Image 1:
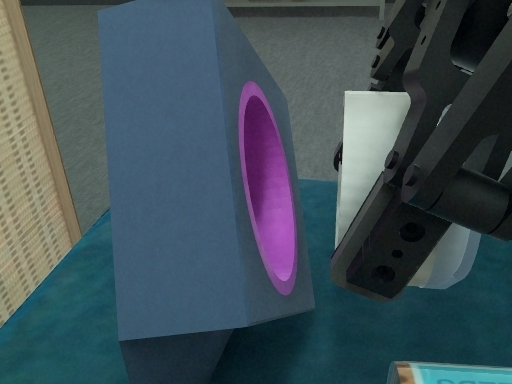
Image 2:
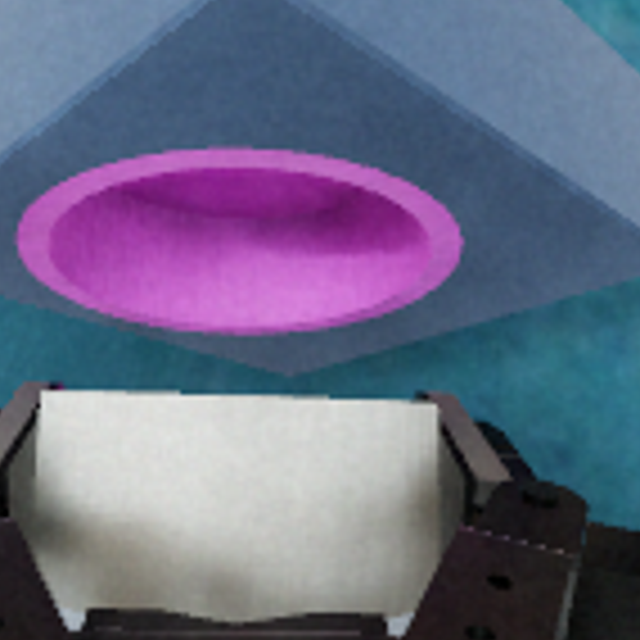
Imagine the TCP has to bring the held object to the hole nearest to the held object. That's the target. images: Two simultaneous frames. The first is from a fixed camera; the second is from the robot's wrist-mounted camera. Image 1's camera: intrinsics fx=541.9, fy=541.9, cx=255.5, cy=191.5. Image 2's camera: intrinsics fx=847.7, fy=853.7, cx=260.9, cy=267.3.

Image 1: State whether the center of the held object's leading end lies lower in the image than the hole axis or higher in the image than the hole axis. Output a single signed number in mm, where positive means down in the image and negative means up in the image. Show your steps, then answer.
Leading end at x=339, y=185, hole at x=272, y=187
Gap along the axis ≈ 22.9 mm
Pushed straight in, it lands at x=275, y=196
Its miss has a component of 9.3 px down in the image
Scale that way ≈ 2.81 px/mm
Offset = 9.3 / 2.81 = 3.3 mm
So: 3.3
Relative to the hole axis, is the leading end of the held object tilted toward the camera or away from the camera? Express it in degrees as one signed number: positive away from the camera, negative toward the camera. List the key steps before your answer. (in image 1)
If it were straight, the held object would be seen about 85° from end-on
It's seen about 91° from end-on
Its rear end leans 91 - 85 = 6° away from the camera, so its leading end points toward the camera
So: -6
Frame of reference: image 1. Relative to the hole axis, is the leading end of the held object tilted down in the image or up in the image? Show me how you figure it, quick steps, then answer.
Leading end at x=339, y=185
10 mm back along its center line: x=368, y=187
If it were straight, that would be at x=368, y=180
The difference has a component of 6.3 px down in the image
At about 2.91 px/mm, that's 6.3 / 2.91 = 2.2 mm
Its rear end leans asin(2.2 / 10) = 13° that way, so its leading end points up in the image
So: up
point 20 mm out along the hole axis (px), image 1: x=328, y=177
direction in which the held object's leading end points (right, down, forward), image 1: [-0.99, -0.05, 0.13]
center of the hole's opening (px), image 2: x=240, y=262
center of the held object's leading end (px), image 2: x=240, y=398
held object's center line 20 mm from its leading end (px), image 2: x=236, y=523
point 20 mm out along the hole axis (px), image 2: x=238, y=374
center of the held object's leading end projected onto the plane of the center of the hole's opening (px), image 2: x=242, y=272
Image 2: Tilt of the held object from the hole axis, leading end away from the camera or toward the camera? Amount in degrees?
14 degrees toward
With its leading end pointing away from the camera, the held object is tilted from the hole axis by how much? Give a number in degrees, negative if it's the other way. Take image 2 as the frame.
-14
